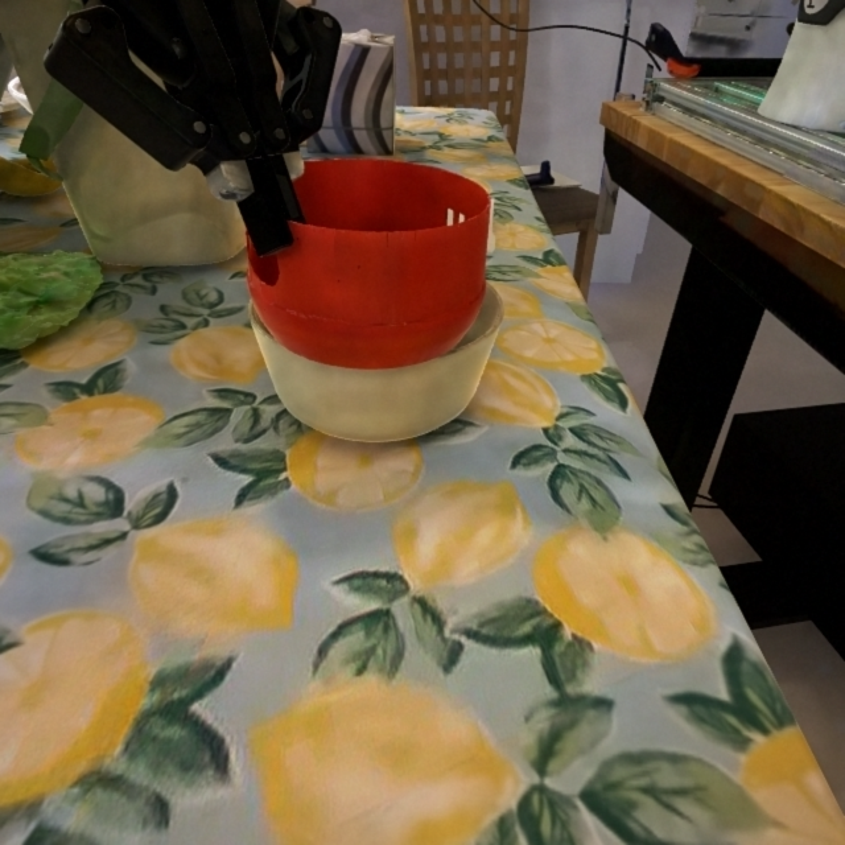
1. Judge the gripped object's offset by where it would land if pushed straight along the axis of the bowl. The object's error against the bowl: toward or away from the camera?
Toward
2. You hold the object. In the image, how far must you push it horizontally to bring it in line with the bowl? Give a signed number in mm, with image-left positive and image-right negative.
-5.5 mm
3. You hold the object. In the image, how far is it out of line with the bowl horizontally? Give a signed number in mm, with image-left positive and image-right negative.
+5.5 mm
